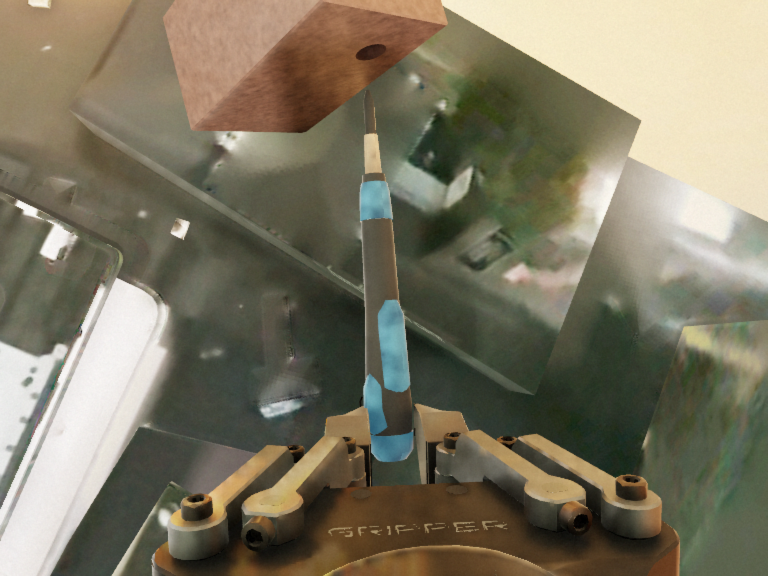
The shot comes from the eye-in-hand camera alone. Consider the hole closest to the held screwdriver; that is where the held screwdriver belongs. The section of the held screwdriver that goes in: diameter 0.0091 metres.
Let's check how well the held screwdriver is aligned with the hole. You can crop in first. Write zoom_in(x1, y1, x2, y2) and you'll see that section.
zoom_in(250, 10, 460, 220)
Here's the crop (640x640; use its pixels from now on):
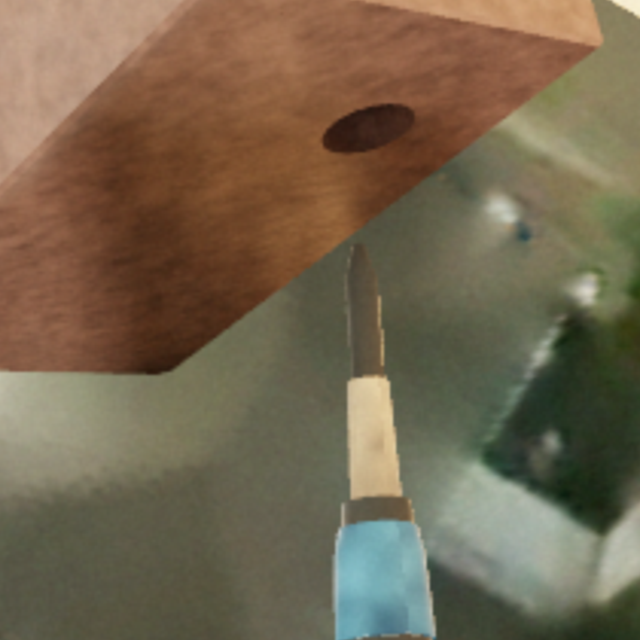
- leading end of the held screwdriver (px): (359, 245)
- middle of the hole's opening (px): (368, 129)
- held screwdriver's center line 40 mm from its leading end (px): (382, 589)
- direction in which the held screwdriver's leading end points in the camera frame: [-0.07, -1.00, 0.05]
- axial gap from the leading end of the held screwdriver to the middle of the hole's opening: 16.2 mm
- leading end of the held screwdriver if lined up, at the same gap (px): (404, 256)
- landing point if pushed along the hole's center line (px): (322, 114)
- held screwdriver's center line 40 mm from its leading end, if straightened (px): (451, 575)

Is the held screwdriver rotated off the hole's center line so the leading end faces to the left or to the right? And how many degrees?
right, 12 deg

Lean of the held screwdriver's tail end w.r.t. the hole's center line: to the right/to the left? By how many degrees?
left, 12 deg

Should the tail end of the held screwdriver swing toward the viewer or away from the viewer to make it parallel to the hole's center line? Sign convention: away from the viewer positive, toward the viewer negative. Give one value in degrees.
-1

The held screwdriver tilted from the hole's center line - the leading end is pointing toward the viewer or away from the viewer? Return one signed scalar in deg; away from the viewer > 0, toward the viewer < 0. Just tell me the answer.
-1

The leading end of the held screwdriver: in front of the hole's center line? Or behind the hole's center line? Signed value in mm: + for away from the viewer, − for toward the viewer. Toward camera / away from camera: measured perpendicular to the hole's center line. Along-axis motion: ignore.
-7.3

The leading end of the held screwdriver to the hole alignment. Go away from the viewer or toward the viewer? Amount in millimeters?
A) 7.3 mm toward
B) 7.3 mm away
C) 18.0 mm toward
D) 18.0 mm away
B
